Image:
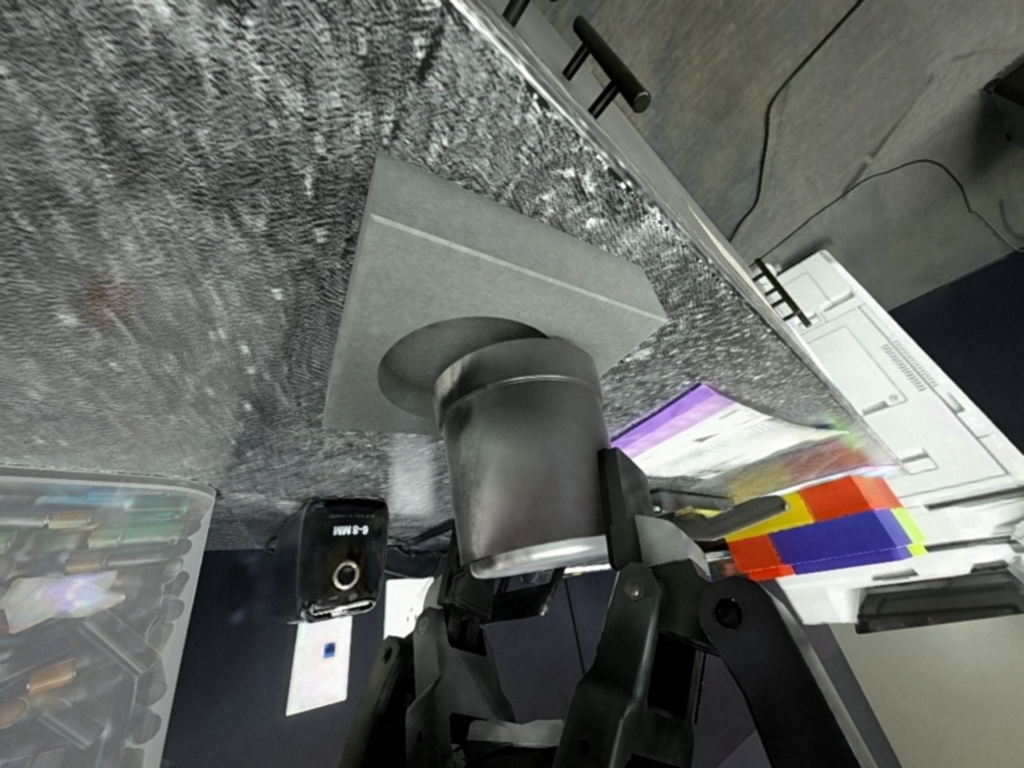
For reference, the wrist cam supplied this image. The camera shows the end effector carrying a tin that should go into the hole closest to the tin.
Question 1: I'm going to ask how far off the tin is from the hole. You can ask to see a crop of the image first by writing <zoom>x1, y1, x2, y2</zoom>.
<zoom>270, 200, 700, 630</zoom>
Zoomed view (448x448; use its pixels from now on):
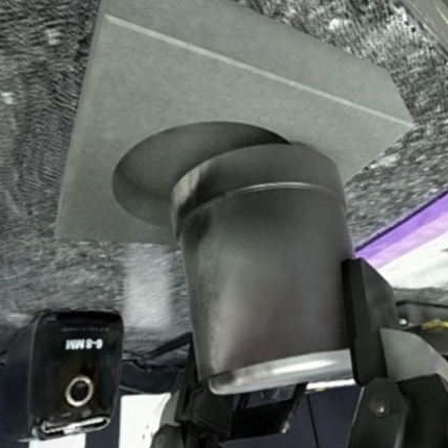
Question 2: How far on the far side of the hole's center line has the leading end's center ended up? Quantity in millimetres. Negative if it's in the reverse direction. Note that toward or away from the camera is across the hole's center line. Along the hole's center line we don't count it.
8.4
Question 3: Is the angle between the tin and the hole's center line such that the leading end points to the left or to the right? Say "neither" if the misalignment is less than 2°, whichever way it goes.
neither
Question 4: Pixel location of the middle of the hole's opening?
[210, 187]
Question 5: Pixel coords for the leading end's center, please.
[255, 197]
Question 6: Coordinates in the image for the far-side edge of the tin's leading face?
[257, 233]
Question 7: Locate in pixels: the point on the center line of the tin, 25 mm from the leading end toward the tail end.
[265, 250]
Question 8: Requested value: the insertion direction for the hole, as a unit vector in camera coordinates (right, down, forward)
[-0.15, -0.84, 0.53]
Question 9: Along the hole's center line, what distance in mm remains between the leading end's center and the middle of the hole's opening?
3.3 mm
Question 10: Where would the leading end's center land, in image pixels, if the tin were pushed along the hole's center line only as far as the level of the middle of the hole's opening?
[254, 191]
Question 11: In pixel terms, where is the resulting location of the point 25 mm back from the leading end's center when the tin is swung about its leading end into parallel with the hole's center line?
[265, 250]
